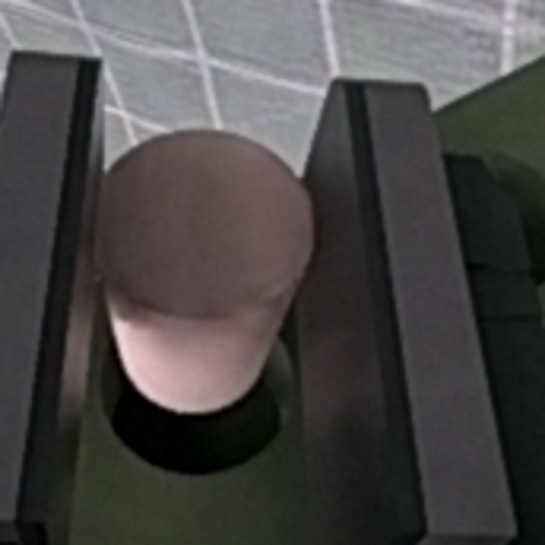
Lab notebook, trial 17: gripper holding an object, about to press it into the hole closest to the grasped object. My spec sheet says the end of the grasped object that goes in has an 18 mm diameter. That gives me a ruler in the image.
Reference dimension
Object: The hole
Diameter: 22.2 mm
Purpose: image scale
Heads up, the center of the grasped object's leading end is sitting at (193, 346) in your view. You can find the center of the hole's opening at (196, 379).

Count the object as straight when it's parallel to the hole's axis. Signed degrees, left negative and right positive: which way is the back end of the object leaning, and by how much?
+2°

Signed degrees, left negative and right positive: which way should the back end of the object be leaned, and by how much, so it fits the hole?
-2°

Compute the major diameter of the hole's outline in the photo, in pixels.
193

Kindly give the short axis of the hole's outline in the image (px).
180

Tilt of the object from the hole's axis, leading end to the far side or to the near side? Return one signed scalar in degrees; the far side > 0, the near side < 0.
0

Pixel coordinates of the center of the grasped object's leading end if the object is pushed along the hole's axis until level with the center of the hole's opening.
(193, 365)

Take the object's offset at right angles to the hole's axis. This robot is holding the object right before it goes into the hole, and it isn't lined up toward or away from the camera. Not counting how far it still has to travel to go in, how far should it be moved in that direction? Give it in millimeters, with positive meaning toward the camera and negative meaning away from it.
+2 mm

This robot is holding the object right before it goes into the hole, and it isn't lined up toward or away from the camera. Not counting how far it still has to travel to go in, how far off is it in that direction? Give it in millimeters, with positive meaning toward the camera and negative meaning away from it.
-2 mm

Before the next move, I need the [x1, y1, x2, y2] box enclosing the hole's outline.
[100, 294, 293, 475]

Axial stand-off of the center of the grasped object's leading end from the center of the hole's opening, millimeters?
5 mm

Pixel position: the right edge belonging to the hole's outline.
(293, 378)

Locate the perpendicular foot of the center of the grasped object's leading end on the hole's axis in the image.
(196, 361)

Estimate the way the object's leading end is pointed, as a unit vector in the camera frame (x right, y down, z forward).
[-0.06, 0.49, 0.87]
